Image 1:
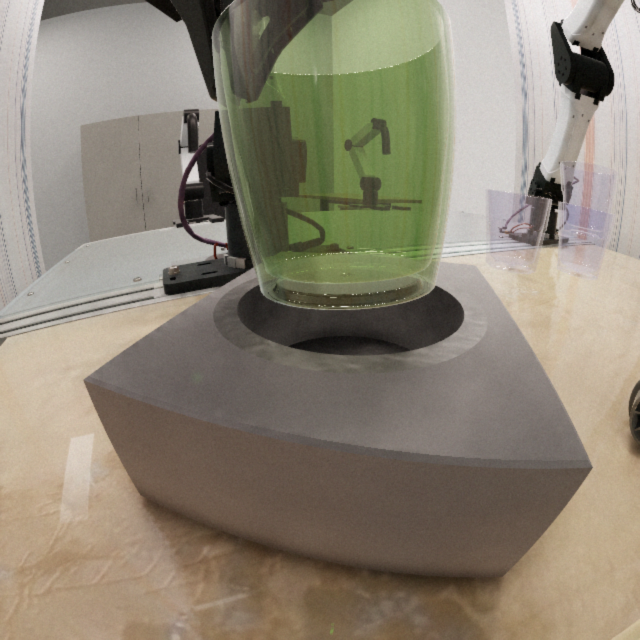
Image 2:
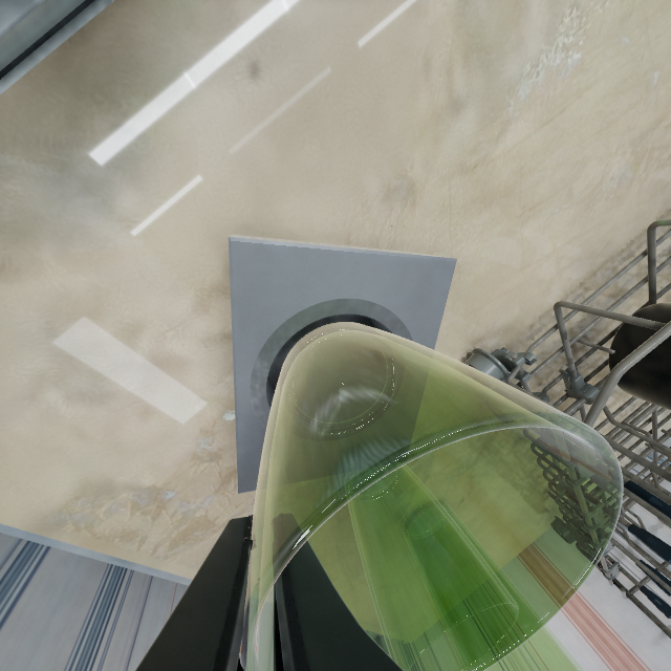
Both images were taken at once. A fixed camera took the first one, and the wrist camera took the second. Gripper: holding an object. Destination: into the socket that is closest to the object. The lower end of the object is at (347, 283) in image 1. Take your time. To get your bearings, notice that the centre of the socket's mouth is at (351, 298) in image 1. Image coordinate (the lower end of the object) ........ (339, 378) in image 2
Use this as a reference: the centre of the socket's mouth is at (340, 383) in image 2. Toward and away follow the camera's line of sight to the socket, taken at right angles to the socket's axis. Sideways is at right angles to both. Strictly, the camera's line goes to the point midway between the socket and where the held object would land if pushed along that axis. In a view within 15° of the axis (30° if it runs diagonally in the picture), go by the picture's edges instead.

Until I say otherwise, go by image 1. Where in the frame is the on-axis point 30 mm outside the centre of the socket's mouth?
(352, 210)
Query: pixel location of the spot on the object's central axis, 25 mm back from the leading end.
(345, 213)
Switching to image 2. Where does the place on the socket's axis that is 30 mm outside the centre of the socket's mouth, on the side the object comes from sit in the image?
(362, 418)
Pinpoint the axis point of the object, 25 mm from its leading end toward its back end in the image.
(355, 405)
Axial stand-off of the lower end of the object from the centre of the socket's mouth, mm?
3.5 mm
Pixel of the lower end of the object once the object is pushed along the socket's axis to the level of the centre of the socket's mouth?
(337, 375)
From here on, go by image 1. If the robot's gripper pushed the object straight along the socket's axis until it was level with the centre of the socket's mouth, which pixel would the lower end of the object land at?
(347, 293)
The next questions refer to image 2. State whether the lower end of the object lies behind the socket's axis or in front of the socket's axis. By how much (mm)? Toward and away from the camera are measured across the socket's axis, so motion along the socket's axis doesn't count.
5.3 mm in front
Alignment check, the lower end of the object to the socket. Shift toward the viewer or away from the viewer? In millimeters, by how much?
5.3 mm away
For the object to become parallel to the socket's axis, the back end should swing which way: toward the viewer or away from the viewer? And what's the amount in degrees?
4 degrees away
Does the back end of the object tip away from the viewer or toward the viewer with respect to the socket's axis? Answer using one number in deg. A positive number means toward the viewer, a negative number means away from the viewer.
4
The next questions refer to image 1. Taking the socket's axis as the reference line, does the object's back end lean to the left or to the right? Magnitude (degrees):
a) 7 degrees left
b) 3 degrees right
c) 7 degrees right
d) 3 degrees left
d
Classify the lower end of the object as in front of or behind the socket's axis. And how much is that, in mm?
5.3 mm behind
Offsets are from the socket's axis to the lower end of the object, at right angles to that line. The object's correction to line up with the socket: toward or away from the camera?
Toward
